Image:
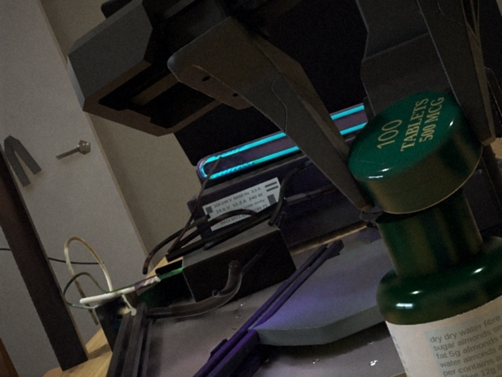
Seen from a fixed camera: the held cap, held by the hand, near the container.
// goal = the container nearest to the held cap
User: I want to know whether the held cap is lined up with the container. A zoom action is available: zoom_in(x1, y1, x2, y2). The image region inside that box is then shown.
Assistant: zoom_in(282, 80, 502, 300)
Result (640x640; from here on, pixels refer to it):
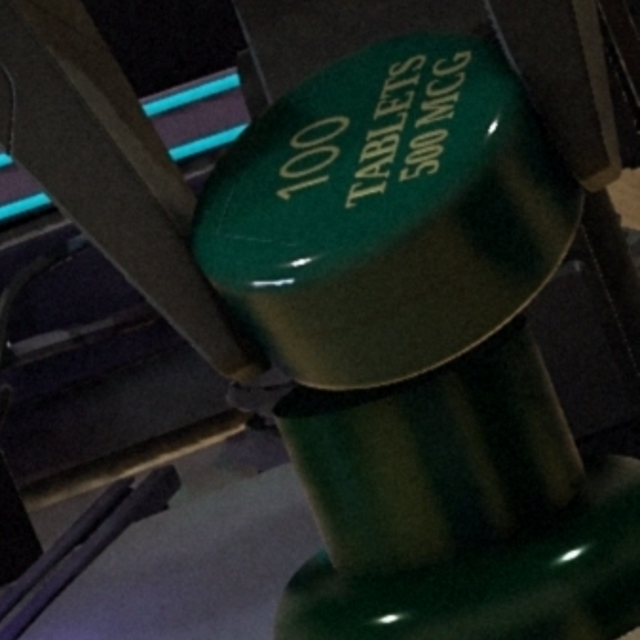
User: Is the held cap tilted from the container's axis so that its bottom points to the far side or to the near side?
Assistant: far side
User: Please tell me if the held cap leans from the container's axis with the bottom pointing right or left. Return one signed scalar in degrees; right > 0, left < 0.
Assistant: +11
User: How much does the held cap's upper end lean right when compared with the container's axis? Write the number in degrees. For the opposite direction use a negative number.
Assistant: -11
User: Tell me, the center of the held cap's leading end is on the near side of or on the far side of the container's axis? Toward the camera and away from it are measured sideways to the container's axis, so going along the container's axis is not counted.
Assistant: near side
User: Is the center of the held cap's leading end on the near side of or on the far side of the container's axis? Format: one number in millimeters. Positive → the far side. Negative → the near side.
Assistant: -10
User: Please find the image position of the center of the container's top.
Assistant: (397, 365)
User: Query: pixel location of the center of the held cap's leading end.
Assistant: (420, 262)
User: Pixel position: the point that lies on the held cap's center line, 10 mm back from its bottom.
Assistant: (377, 198)
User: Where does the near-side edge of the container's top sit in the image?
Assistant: (406, 390)
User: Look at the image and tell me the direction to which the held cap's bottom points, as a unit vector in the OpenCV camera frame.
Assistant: [0.57, 0.69, 0.44]
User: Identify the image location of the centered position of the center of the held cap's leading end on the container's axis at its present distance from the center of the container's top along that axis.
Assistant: (361, 271)
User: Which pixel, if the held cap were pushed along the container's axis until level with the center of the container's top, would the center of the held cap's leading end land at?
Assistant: (458, 360)
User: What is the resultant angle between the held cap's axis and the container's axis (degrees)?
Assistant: 26°
